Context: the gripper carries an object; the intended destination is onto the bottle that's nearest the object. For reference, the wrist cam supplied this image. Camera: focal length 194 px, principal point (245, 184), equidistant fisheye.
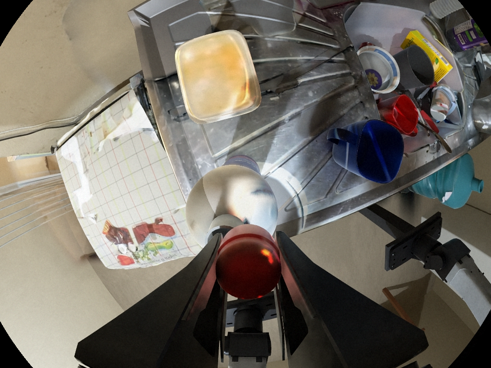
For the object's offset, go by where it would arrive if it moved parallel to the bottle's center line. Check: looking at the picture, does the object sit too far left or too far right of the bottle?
Too far right
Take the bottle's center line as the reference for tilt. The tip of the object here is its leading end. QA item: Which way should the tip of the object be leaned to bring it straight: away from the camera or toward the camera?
The tip should be leaned 14° toward the camera.
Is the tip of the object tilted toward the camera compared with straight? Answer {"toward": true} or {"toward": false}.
{"toward": false}
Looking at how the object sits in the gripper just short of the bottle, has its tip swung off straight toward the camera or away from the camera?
Its tip has swung 14° away from the camera.
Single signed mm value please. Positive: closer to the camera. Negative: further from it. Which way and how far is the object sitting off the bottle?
1.6
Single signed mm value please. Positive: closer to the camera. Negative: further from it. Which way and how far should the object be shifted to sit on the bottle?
-1.6
